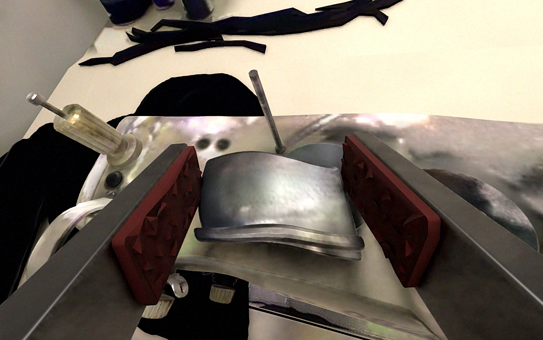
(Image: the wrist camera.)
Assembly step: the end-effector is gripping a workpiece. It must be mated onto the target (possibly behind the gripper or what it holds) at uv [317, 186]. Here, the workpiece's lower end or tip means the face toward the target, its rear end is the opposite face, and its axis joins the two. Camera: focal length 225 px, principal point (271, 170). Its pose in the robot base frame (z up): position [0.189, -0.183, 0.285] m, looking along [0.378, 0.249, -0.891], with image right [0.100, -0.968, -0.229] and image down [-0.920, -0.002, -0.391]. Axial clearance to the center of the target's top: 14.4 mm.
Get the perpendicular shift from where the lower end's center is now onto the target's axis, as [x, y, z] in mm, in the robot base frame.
[9.0, -12.3, 0.0]
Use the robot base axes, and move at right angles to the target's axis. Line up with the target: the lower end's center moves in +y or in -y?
-y
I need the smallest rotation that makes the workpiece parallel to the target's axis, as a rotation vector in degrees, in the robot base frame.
[-11, -7, 0]
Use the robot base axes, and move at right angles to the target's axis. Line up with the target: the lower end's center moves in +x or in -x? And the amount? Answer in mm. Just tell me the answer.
9.0 mm +x
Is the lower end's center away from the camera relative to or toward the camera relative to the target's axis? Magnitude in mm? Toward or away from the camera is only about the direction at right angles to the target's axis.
3.3 mm toward
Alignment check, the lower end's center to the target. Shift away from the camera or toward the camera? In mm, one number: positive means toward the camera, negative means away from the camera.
-3.3
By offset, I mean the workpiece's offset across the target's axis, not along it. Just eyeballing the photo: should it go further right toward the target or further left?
It should go further right.
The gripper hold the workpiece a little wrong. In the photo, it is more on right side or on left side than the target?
Left side
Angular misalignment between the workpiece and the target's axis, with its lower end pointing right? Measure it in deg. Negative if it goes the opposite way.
-12
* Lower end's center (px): (276, 197)
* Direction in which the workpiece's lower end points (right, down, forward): [0.03, 0.49, 0.87]
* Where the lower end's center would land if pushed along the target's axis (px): (284, 208)
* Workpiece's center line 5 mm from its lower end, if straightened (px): (272, 193)
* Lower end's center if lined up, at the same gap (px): (315, 171)
